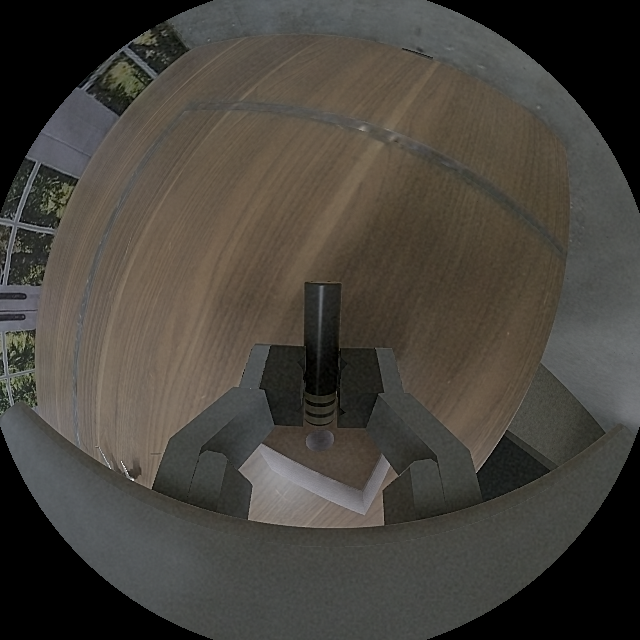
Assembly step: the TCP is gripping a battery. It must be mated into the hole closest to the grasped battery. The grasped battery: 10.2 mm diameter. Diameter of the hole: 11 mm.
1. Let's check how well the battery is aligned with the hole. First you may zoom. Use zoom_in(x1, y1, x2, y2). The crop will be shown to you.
zoom_in(220, 280, 430, 490)
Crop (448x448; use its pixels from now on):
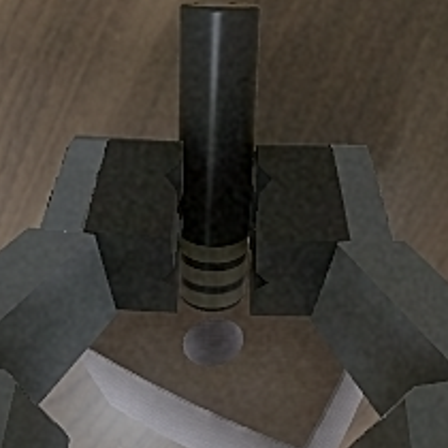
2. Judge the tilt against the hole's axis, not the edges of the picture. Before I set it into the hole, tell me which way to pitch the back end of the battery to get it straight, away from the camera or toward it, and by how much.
Toward the camera by 9°
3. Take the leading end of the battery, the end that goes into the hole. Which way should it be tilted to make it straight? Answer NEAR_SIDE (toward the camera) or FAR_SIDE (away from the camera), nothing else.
FAR_SIDE
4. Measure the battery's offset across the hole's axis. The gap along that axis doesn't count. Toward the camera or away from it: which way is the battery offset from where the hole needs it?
Toward
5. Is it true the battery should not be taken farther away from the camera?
No
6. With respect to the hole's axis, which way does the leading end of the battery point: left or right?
Left
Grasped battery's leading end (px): (211, 297)
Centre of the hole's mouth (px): (213, 341)
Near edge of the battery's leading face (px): (218, 318)
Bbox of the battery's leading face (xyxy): [178, 278, 244, 318]
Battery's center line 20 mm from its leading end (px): (214, 183)
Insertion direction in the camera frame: [0.17, 0.89, 0.42]
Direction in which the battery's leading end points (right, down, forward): [-0.03, 0.97, 0.24]
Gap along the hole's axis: 15 mm
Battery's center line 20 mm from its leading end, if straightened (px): (185, 200)
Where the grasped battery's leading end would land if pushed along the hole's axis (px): (226, 350)
